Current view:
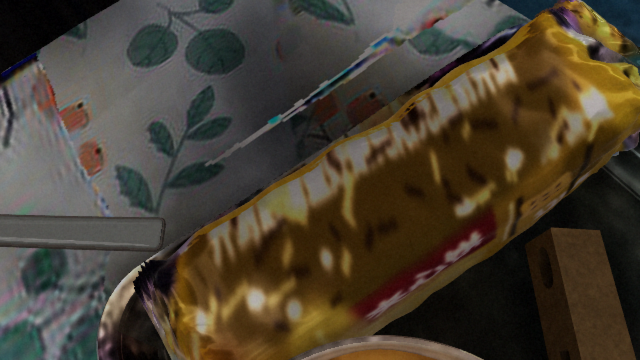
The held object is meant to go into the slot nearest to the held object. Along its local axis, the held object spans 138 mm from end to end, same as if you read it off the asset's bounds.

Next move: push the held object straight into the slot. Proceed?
Not yet. Tilt the held object's rear end 5 degrees towards the camera, pivoting on its leading end. Move the held object 0.53 cm down in the image and 0.91 cm towards the camera. Then guide it straight in.
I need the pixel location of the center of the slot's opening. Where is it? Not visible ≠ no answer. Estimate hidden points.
[545, 267]
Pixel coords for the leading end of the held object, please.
[164, 234]
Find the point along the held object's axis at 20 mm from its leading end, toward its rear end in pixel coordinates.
[101, 232]
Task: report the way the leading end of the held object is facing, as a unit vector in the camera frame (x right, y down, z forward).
[1.00, 0.04, 0.08]
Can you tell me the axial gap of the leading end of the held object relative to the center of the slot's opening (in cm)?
13.14
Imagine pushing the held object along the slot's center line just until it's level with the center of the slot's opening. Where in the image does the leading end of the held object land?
[530, 252]
